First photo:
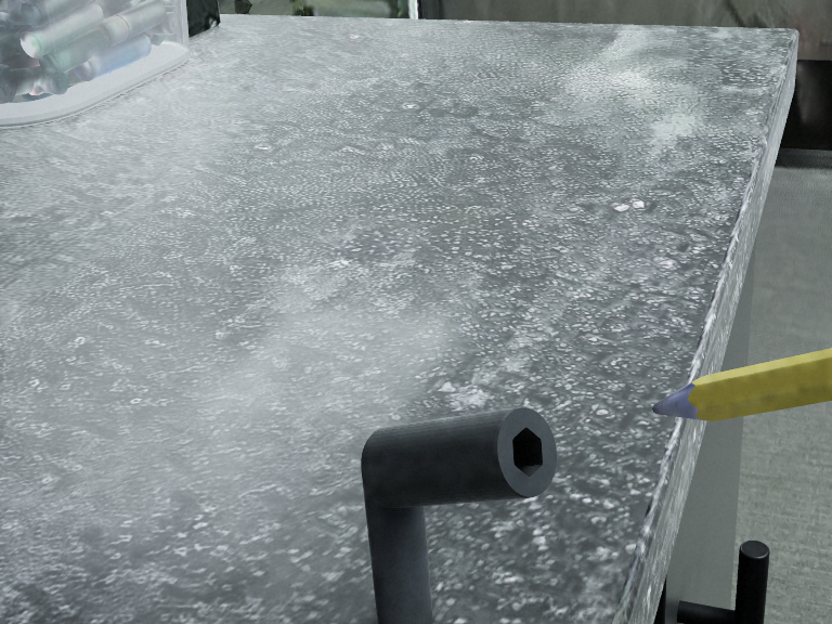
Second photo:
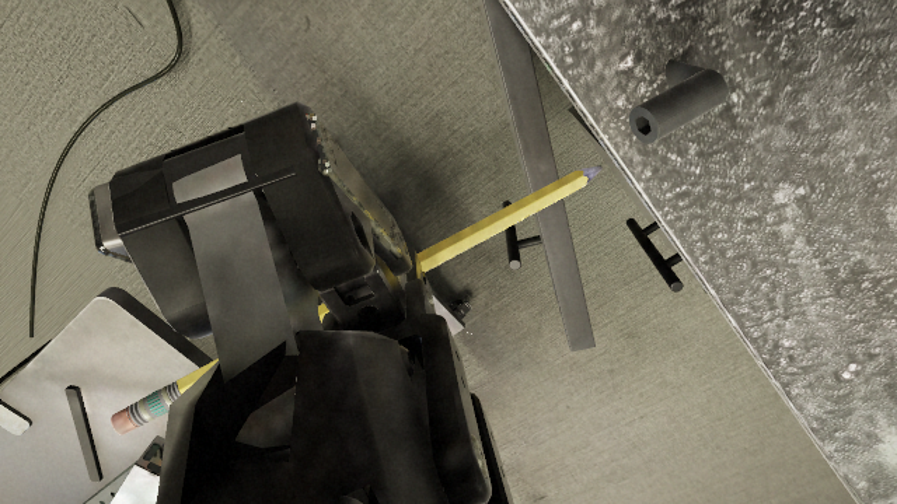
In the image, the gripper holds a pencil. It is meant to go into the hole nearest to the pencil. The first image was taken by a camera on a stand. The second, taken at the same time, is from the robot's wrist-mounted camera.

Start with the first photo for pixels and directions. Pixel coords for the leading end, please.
(654,409)
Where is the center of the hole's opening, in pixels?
(527,451)
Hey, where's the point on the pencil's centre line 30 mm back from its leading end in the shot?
(807,379)
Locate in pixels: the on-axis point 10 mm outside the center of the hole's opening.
(570,447)
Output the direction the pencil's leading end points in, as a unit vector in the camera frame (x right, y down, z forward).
[-0.62, 0.21, 0.76]
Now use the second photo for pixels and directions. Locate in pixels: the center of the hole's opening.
(643,125)
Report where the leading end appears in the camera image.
(601,167)
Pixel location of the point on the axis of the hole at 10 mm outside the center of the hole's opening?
(623,136)
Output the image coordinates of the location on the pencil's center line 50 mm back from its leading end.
(499,221)
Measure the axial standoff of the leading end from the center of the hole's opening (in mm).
26 mm
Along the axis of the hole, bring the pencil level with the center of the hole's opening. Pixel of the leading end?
(650,139)
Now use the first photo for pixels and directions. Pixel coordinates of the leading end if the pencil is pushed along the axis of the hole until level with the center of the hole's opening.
(540,424)
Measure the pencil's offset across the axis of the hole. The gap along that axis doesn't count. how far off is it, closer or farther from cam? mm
farther, 4 mm
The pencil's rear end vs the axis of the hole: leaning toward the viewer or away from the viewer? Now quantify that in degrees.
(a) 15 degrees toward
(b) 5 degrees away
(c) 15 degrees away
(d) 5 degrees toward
d
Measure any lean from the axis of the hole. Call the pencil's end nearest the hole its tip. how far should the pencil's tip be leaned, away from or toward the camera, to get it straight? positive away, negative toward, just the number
-5°
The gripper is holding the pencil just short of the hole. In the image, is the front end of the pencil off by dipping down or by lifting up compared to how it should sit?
down
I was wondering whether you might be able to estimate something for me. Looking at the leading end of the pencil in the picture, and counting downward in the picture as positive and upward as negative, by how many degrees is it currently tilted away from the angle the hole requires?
+3°
